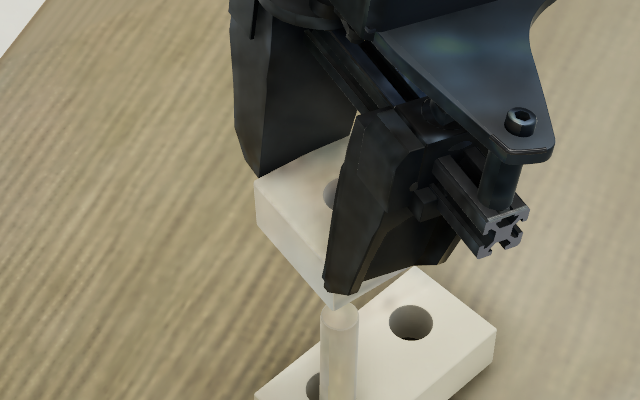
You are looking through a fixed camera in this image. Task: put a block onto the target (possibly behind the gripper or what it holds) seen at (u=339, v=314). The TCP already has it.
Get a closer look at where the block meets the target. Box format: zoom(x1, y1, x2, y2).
zoom(200, 80, 490, 370)
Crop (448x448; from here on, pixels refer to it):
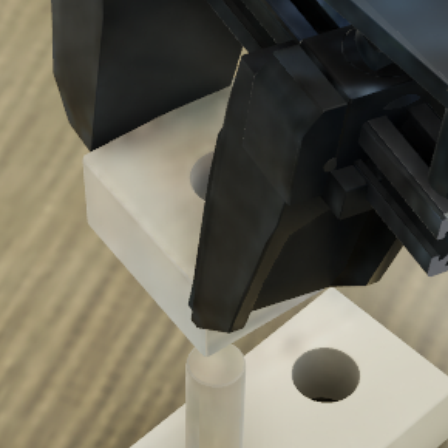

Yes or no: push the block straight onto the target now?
No. Shift the block 1.4 mm left and 2.8 mm farther from the camera. Then slide it straight on.

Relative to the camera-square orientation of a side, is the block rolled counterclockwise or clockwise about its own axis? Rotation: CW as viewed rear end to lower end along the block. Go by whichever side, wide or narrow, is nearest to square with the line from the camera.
counterclockwise
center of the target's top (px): [215, 362]
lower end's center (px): [228, 243]
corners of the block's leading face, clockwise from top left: [85, 223], [250, 134], [373, 264], [205, 361]
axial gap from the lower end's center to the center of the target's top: 32.3 mm
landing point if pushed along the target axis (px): [224, 377]
